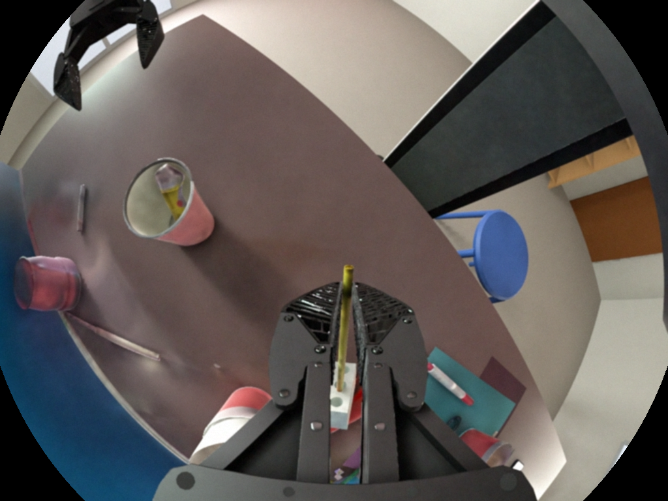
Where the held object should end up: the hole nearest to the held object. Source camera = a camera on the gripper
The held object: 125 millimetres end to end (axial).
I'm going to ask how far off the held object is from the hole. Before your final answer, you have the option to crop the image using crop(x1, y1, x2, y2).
crop(300, 340, 400, 440)
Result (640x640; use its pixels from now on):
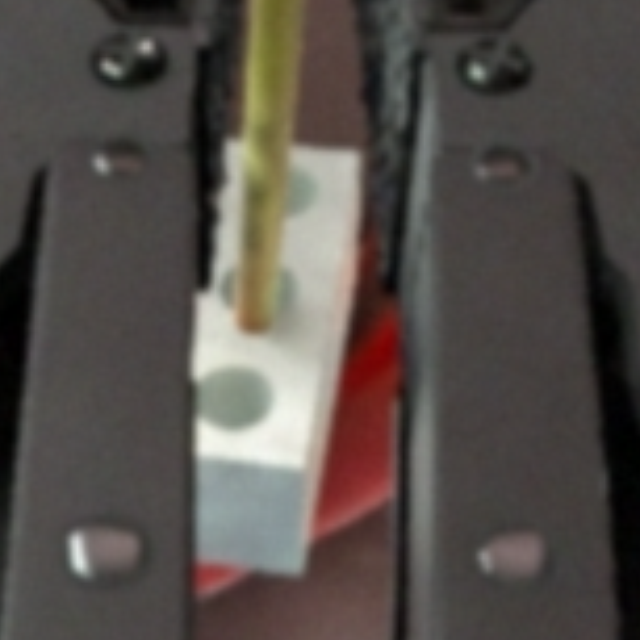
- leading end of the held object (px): (254, 319)
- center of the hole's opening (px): (258, 289)
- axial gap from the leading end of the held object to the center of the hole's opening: 0.9 mm
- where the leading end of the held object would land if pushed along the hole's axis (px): (254, 323)
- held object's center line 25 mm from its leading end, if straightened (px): (252, 208)
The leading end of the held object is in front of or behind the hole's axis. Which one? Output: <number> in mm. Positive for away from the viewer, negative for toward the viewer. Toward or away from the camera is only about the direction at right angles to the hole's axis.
-6.5
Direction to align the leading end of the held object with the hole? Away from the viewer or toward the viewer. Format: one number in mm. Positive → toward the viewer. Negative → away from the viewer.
-6.5
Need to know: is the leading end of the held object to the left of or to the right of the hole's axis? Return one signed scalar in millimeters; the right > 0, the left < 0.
-0.7
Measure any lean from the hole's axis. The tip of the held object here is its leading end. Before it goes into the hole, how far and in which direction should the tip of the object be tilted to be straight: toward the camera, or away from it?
2.1° toward the camera
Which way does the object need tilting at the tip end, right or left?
Right
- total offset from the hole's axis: 6.6 mm
